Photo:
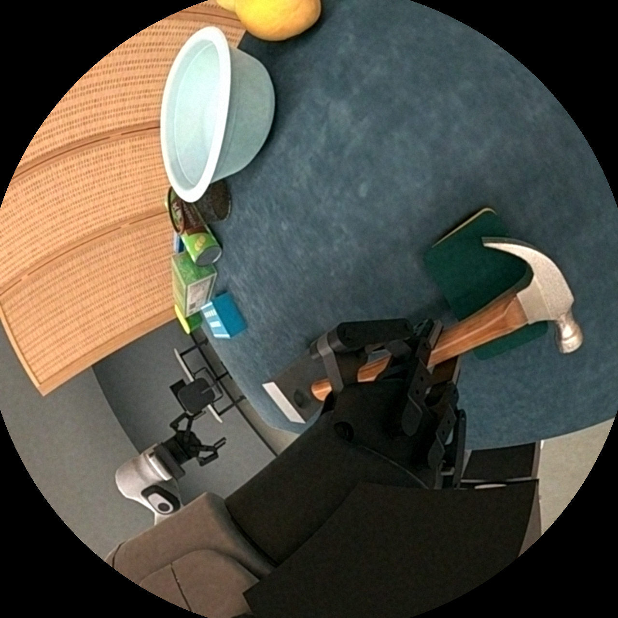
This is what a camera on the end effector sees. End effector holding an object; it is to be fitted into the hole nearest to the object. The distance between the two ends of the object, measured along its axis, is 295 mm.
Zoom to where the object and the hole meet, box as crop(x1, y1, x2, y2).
crop(270, 340, 370, 440)
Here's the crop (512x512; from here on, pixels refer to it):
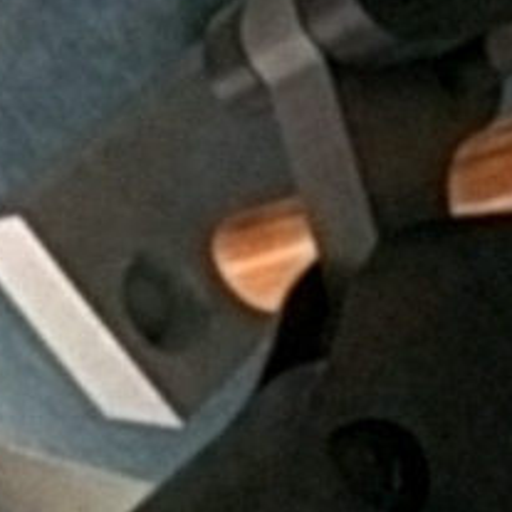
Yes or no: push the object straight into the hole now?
No. Swing the object's back end 5° toward the bottom of the picture, pivoting on its leading end. Shift the object 8.7 mm toward the bottom of the picture and 10.8 mm nearer to the camera. Then guide it straight in.
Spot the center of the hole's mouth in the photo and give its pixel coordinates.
(165, 301)
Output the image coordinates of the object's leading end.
(251, 263)
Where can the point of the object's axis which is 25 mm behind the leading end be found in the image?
(302, 247)
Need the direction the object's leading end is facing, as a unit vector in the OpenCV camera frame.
[-0.47, 0.45, 0.76]
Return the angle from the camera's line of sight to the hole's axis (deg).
28°
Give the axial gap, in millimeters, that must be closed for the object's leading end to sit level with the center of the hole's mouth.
30.4 mm
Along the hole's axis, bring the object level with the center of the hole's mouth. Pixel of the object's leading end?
(195, 269)
